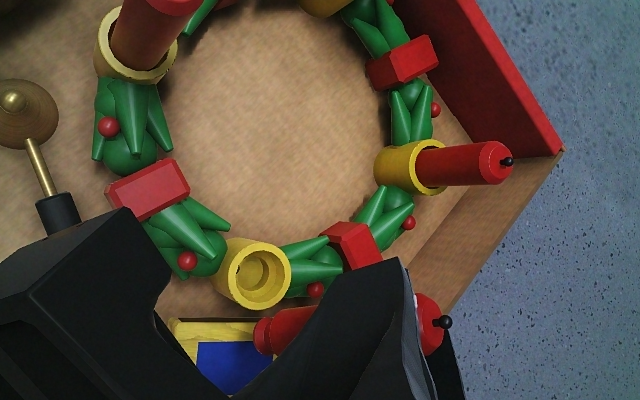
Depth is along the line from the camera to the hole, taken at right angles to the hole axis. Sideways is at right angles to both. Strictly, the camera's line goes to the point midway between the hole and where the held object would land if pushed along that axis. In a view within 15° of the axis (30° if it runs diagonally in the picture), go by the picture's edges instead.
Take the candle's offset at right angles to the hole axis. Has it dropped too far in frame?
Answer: Yes

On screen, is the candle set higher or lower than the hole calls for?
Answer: lower

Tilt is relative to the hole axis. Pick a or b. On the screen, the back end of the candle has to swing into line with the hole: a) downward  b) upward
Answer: a

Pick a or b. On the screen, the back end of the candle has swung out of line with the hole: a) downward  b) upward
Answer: b

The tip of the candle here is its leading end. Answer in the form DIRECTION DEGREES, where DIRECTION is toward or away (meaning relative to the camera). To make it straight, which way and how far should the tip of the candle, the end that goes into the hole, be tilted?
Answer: away 16
